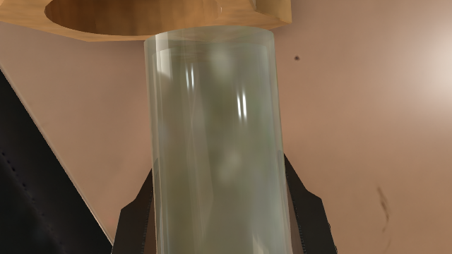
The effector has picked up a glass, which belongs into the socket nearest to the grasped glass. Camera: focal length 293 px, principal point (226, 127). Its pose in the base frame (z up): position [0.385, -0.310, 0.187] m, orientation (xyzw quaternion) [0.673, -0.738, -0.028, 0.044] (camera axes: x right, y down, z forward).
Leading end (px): (209, 42)
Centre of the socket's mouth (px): (140, 17)
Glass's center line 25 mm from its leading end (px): (213, 95)
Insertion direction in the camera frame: [-0.09, -0.99, -0.10]
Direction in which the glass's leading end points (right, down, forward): [-0.07, -0.99, -0.09]
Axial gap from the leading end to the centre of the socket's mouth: 8 mm
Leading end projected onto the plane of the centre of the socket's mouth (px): (208, 25)
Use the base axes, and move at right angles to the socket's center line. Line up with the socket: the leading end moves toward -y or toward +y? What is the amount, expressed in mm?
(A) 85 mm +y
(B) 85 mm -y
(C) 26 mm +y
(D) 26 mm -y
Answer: C
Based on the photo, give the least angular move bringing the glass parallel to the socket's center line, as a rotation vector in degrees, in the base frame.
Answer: [0, -1, 1]
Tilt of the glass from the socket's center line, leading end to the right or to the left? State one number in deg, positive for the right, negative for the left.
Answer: 1
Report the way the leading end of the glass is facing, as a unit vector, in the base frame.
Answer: [1.00, -0.02, -0.01]
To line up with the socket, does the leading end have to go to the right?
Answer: No
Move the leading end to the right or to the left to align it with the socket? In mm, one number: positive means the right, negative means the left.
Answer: -28
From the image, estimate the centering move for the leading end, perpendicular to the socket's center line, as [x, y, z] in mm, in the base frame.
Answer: [0.0, 25.8, 22.6]
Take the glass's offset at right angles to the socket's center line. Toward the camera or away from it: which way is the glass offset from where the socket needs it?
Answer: Away
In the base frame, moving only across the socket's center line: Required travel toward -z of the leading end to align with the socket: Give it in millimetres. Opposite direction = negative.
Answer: -23
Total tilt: 1°
